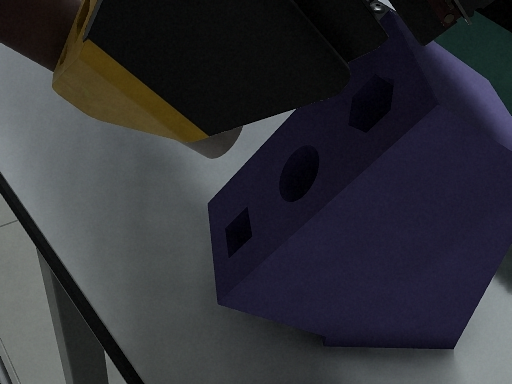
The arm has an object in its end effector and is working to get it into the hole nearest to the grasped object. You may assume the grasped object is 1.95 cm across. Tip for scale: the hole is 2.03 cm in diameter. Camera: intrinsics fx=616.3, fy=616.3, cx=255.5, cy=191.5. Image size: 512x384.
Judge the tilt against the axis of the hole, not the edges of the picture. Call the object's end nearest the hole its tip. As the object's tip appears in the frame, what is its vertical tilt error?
Tip tilted down
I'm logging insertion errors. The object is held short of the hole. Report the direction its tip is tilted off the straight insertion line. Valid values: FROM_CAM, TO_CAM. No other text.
FROM_CAM
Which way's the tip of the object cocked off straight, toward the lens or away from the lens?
Away
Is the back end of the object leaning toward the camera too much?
Yes
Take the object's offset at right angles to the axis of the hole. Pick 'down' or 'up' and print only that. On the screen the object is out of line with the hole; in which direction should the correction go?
down
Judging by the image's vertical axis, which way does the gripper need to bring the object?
Down
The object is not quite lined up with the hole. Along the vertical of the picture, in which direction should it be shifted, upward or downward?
Downward
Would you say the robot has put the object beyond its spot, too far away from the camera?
No
